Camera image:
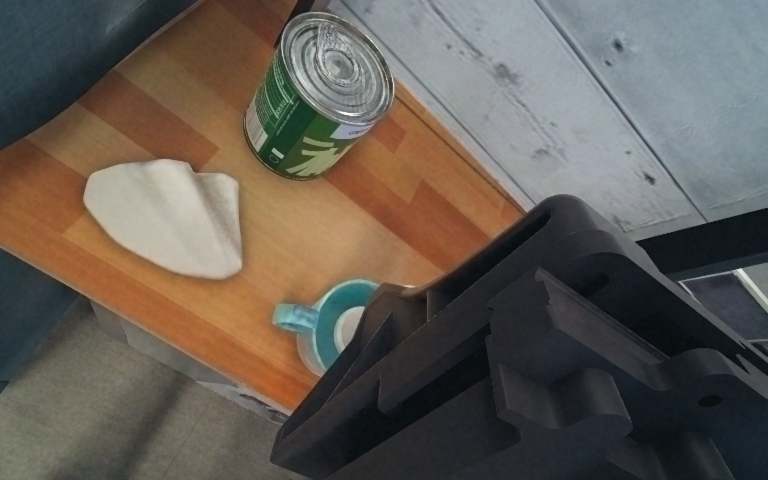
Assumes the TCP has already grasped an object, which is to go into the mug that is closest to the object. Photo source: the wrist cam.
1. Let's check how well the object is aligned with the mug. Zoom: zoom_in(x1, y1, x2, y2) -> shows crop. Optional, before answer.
zoom_in(270, 210, 460, 400)
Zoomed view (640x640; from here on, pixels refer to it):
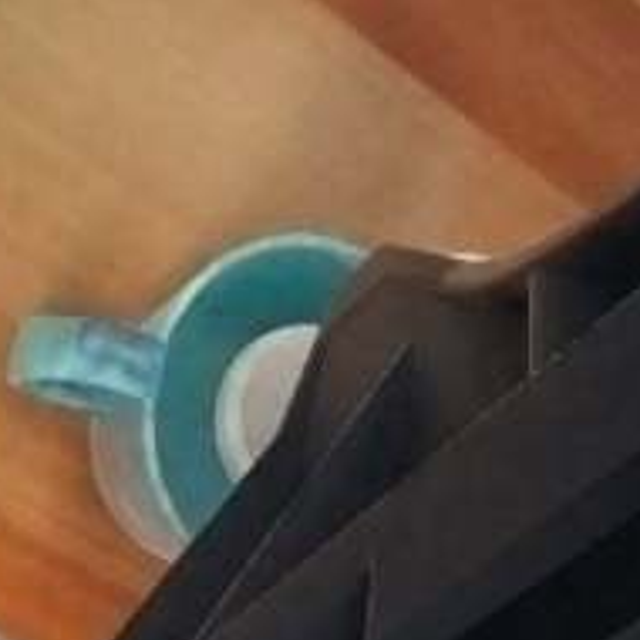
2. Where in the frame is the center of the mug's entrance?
(315, 414)
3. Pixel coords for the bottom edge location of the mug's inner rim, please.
(342, 595)
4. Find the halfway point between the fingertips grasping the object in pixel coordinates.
(460, 320)
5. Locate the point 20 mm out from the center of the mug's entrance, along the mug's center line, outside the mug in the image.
(382, 403)
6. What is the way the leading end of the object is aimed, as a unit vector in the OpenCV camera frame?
[-0.49, 0.33, 0.80]
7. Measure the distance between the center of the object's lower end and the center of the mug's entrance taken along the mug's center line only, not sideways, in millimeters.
3.5 mm
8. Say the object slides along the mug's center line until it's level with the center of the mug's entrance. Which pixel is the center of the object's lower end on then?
(289, 425)
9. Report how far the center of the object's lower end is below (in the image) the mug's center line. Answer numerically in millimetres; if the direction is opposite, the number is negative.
1.1
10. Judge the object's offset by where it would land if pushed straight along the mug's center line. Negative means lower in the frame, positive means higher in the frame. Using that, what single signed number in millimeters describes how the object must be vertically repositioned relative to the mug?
+1.1 mm
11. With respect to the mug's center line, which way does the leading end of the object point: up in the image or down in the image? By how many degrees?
Down, 3.4 degrees
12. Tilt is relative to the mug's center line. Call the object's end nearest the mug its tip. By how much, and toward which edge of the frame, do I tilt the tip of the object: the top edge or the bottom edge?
3.4° toward the top edge
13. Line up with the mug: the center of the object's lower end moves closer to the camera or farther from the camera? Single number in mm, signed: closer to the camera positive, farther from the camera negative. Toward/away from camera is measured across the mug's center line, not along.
-5.0
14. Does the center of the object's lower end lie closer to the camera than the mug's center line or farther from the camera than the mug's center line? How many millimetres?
Closer, 5.0 mm
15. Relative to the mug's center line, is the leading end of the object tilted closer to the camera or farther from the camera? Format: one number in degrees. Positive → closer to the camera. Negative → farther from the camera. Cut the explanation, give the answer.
-1.9
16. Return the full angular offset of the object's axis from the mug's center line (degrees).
3.9 degrees
